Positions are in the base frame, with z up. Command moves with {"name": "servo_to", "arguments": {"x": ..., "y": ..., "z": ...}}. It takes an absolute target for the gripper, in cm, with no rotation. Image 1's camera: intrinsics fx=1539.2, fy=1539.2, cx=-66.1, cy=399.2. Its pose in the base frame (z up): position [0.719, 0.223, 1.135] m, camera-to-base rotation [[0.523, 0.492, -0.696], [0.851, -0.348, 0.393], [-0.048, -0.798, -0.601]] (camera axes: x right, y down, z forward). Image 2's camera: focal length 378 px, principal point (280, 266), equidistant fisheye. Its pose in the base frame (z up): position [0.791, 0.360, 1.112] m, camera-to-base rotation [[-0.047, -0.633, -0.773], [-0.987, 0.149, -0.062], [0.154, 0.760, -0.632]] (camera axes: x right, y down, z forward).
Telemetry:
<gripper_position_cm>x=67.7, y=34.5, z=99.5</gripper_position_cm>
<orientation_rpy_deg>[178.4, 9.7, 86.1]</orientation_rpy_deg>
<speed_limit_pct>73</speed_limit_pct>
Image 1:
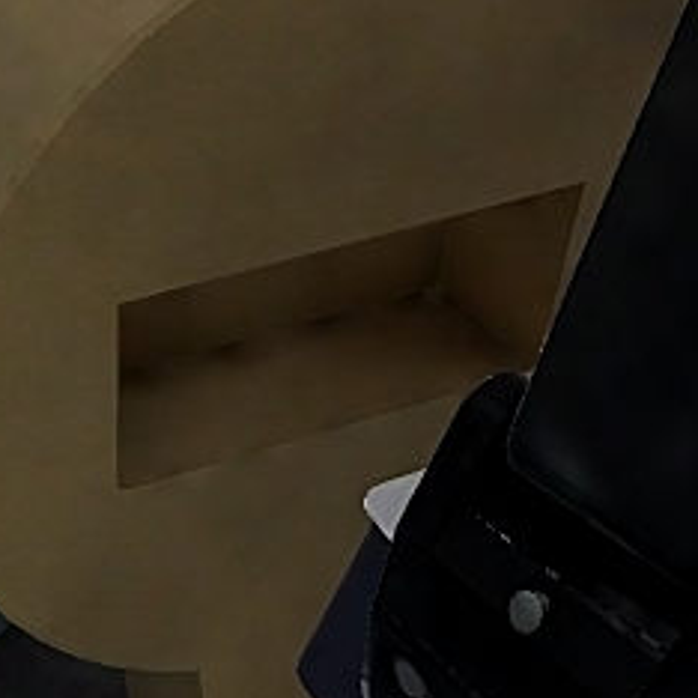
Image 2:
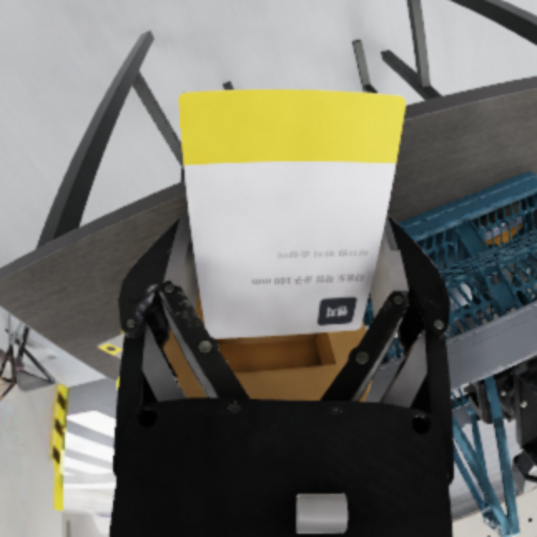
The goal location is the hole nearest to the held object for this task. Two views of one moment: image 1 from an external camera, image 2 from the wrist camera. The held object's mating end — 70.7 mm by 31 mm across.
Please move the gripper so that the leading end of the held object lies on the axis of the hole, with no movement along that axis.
{"name": "servo_to", "arguments": {"x": 67.7, "y": 34.4, "z": 99.1}}
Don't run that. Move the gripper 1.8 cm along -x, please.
{"name": "servo_to", "arguments": {"x": 65.9, "y": 34.5, "z": 99.5}}
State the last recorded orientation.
[178.4, 9.7, 86.1]
